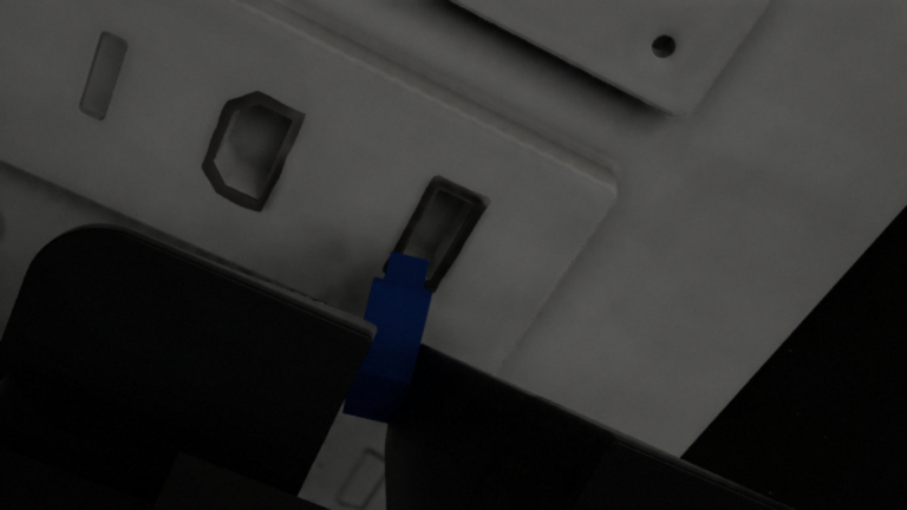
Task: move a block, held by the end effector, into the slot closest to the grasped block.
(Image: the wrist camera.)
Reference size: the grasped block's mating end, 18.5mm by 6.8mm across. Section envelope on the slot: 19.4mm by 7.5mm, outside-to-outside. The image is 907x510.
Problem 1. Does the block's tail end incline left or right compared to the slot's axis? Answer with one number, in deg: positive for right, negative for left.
-1
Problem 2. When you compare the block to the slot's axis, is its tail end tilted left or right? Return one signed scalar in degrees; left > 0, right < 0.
1
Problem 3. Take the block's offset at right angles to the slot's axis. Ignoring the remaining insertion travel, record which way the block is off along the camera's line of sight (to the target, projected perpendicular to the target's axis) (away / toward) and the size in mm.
Away, 7 mm
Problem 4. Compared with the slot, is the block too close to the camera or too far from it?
Too far
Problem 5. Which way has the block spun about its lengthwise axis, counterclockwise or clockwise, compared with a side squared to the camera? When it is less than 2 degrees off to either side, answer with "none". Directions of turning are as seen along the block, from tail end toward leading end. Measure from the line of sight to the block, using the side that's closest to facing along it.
none
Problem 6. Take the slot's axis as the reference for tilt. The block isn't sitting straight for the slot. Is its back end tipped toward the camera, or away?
Away
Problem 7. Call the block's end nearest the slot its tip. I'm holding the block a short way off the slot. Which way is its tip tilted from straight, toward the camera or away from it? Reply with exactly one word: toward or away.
toward
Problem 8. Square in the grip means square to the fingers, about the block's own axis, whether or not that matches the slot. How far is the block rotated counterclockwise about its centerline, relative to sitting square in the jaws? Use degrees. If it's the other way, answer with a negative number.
13
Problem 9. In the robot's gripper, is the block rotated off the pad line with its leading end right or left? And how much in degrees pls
0 degrees
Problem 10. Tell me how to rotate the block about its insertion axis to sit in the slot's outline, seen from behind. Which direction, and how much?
Clockwise, 14 degrees
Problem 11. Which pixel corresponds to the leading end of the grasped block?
(400, 296)
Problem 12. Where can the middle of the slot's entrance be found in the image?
(434, 237)
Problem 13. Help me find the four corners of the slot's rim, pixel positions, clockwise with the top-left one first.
(439, 188), (476, 205), (429, 283), (394, 267)
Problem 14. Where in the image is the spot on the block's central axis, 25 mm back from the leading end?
(377, 393)
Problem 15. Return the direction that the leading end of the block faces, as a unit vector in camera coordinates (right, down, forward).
[0.10, -0.58, 0.81]
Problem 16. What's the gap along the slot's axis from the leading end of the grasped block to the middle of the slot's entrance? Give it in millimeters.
11 mm
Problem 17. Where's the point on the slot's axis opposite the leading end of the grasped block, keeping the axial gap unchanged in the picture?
(428, 270)
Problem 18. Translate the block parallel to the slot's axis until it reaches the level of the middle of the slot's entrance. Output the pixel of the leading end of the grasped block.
(407, 262)
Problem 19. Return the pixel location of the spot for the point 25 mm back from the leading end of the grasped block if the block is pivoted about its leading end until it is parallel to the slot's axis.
(382, 386)
